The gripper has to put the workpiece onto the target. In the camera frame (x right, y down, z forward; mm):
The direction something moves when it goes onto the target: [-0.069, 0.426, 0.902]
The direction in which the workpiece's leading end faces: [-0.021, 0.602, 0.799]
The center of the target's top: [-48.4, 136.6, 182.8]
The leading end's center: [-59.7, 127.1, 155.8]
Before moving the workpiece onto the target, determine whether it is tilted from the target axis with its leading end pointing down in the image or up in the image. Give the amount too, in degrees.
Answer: down, 12 degrees
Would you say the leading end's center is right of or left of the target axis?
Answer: left
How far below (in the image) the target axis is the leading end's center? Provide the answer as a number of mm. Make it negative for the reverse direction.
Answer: +2.9
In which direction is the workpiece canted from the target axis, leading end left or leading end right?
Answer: right
